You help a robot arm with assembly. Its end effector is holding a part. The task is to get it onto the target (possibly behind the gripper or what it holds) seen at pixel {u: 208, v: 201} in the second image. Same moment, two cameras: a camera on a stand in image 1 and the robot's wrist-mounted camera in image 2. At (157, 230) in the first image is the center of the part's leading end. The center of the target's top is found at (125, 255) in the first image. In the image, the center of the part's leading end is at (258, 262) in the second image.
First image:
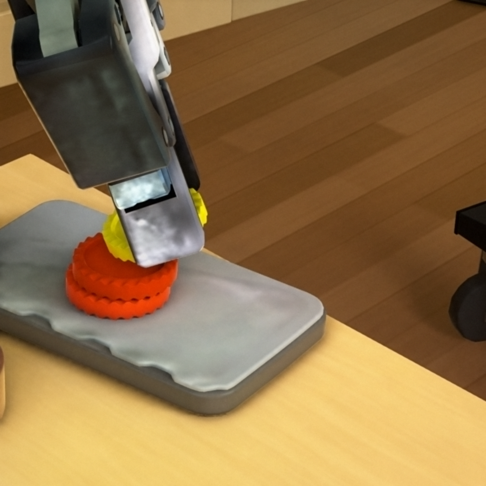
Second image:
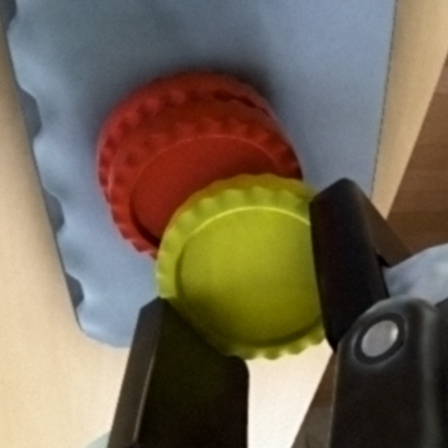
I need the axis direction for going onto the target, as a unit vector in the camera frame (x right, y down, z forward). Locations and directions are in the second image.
[-0.18, -0.65, 0.74]
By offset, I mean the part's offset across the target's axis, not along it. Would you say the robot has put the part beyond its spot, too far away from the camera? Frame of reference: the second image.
Yes
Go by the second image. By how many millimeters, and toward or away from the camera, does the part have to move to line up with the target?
8 mm toward the camera.
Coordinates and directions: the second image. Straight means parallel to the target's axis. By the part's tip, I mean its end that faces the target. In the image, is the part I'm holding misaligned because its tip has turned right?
Yes
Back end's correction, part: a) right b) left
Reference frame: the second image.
a
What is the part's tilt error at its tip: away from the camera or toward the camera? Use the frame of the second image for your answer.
The tip is off by 18° away from the camera.
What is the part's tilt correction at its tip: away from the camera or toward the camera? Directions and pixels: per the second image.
The tip needs 18° toward the camera.
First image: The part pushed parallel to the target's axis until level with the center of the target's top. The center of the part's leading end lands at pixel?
(157, 253)
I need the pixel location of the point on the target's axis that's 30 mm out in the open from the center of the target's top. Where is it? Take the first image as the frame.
(126, 169)
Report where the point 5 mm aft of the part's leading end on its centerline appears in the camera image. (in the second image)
(258, 278)
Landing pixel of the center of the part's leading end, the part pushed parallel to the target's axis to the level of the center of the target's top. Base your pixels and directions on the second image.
(249, 227)
